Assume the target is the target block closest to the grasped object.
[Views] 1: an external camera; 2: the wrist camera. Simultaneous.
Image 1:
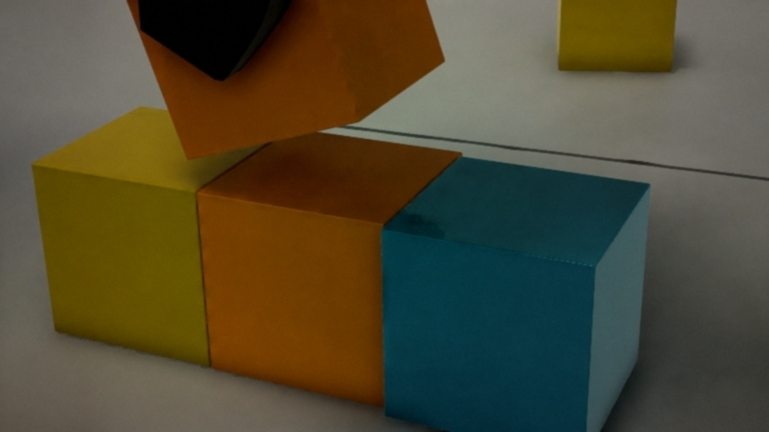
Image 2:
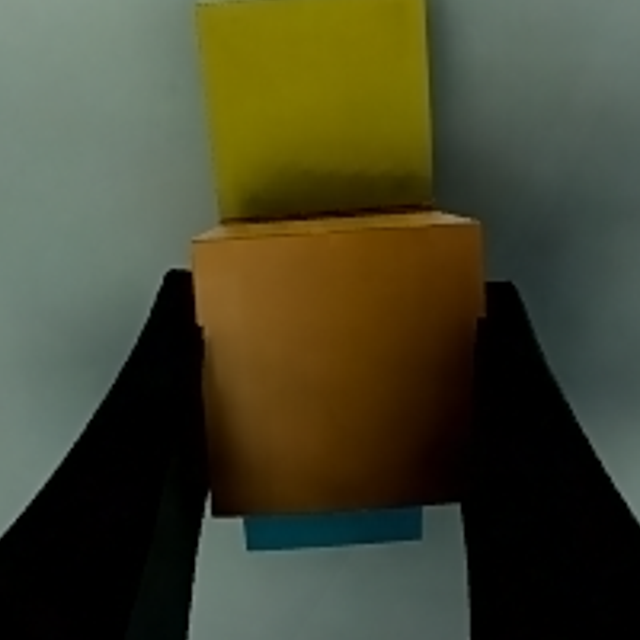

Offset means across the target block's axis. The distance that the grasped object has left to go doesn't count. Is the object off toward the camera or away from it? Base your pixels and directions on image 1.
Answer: away
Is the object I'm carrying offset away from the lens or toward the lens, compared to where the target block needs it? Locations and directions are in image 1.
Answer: It's offset away from the lens.
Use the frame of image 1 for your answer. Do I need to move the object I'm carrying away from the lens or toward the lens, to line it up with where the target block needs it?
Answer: I need to move it toward the lens.
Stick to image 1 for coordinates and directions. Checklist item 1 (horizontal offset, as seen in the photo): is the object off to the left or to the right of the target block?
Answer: Left
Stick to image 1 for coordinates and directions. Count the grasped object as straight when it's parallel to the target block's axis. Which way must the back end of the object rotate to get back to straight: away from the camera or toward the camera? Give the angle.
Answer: Toward the camera, 9°
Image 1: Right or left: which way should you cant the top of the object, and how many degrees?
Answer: Right, 17 degrees
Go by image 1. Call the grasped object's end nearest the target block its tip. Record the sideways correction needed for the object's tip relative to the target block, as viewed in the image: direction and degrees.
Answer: Left, 17°
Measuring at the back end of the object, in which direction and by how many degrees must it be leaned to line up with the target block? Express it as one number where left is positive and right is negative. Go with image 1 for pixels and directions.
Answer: -17°
